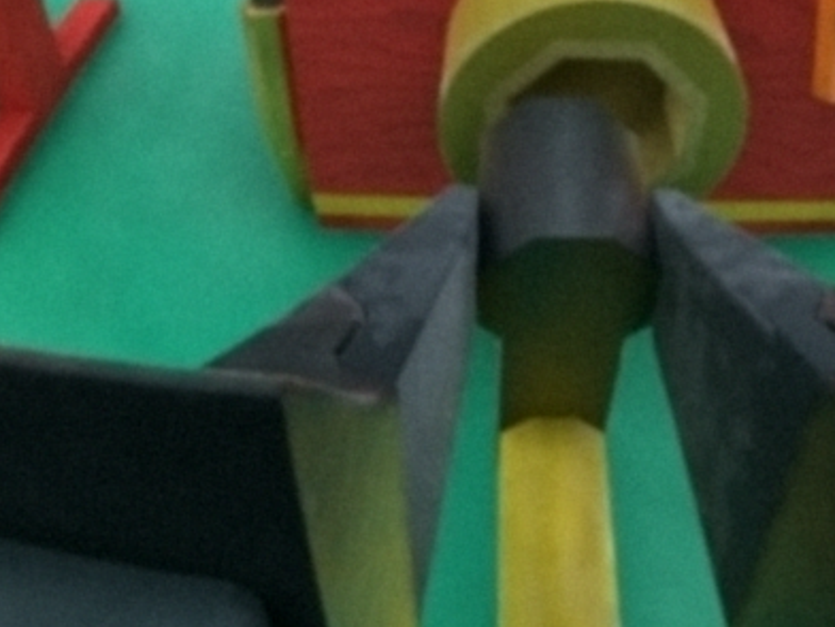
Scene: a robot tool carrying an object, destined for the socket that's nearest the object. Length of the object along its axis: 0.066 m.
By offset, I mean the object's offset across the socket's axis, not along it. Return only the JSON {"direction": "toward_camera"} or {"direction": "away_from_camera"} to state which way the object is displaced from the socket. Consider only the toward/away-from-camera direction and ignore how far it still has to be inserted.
{"direction": "toward_camera"}

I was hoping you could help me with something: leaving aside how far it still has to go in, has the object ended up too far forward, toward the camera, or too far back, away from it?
forward

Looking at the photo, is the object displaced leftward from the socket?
Yes

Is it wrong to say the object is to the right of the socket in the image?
Yes

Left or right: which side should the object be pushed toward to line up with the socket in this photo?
right
